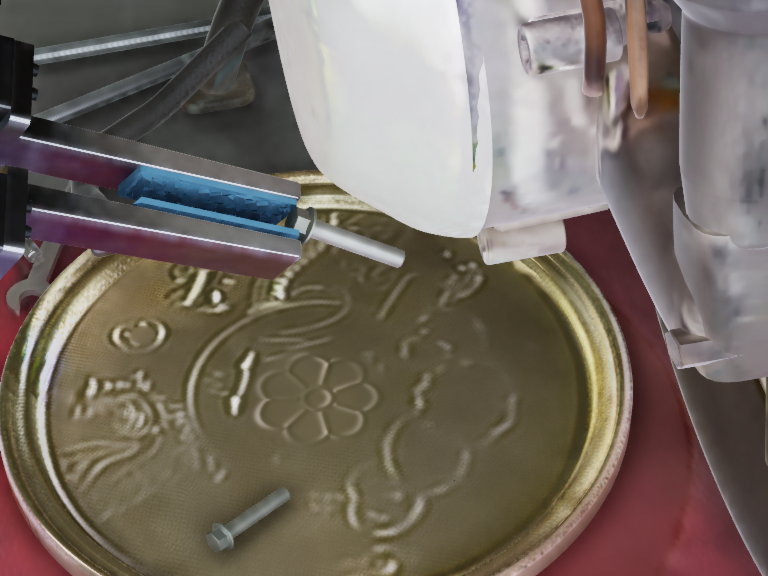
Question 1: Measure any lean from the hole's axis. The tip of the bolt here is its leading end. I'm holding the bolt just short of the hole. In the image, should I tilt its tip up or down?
Up
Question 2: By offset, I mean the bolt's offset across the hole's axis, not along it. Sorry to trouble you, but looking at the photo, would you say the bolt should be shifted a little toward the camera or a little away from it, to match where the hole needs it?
away
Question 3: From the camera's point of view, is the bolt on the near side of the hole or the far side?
The near side.
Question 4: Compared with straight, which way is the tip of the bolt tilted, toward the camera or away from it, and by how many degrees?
Away from the camera, 20°
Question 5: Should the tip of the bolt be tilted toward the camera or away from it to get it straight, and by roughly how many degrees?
Toward the camera, 20°
